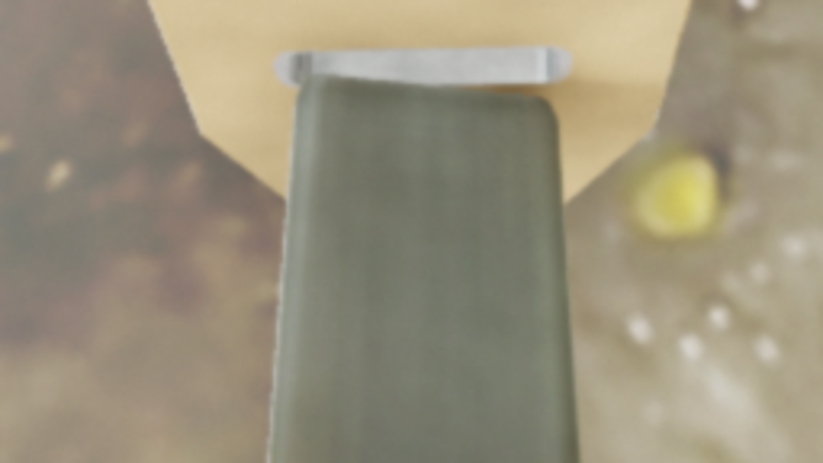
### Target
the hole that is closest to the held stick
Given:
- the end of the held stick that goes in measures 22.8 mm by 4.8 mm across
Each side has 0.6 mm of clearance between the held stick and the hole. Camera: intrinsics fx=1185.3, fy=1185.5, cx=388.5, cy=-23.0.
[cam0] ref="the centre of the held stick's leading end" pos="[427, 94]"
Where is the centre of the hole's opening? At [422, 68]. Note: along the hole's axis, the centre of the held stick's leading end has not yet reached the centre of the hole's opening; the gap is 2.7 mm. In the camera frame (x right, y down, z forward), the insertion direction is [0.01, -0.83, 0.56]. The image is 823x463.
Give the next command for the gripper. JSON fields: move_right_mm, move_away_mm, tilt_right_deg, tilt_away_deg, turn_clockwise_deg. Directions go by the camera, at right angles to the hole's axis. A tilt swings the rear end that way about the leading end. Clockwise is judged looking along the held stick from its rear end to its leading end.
{"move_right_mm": -0.4, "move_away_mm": 0.1, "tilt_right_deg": 1, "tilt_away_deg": 0, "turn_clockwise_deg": -13}
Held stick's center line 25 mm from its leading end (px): [426, 389]
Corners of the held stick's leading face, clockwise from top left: [301, 68], [560, 95], [545, 118], [295, 93]
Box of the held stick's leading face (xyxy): [295, 68, 560, 118]
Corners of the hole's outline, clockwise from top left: [282, 53], [563, 47], [558, 82], [290, 87]
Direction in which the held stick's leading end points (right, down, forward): [0.02, -0.83, 0.56]
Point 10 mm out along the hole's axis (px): [423, 172]
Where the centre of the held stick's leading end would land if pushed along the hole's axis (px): [427, 67]
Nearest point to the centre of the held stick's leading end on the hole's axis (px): [423, 94]
